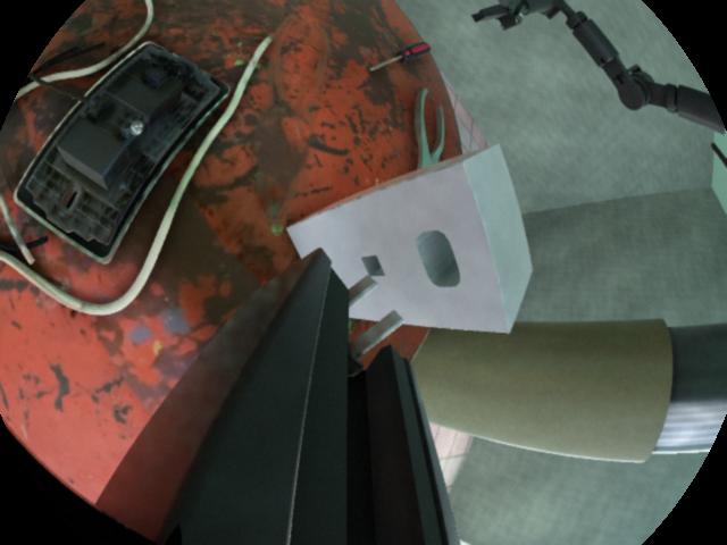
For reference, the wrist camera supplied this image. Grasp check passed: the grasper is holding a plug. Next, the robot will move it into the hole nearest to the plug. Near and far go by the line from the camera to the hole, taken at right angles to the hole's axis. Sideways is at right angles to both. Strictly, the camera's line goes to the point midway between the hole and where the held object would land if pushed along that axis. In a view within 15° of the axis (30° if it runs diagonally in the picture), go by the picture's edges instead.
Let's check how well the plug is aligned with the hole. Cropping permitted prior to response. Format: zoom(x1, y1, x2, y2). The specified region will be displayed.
zoom(290, 150, 510, 370)
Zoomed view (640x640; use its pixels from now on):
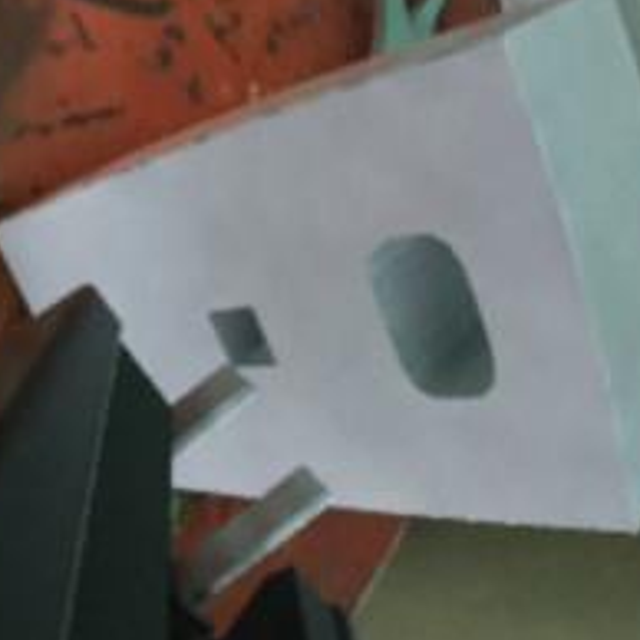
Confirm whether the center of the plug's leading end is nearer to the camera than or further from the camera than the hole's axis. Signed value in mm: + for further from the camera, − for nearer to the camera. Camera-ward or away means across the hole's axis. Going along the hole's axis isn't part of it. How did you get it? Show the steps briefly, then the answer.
Leading end at (282, 430), hole at (431, 320)
Gap along the axis ≈ 32.9 mm
Pushed straight in, it lands at (444, 271)
Its miss has a component of 44.3 px nearer to the camera
Scale that way ≈ 6.43 px/mm
Offset = 44.3 / 6.43 = 6.9 mm
Answer: -6.9
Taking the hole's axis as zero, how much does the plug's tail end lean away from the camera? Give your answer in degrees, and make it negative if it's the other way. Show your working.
If it were straight, the plug would be seen about 54° from end-on
It's seen about 86° from end-on
Its tail end leans 86 - 54 = 32° further from the camera, so its leading end points nearer to the camera
Answer: 32
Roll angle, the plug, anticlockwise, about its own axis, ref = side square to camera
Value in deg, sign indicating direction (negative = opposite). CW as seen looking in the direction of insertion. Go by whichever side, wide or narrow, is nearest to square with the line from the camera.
-30
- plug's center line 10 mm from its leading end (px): (194, 500)
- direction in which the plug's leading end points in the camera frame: [0.79, -0.61, 0.06]
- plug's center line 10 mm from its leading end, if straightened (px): (211, 498)
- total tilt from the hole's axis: 33 degrees
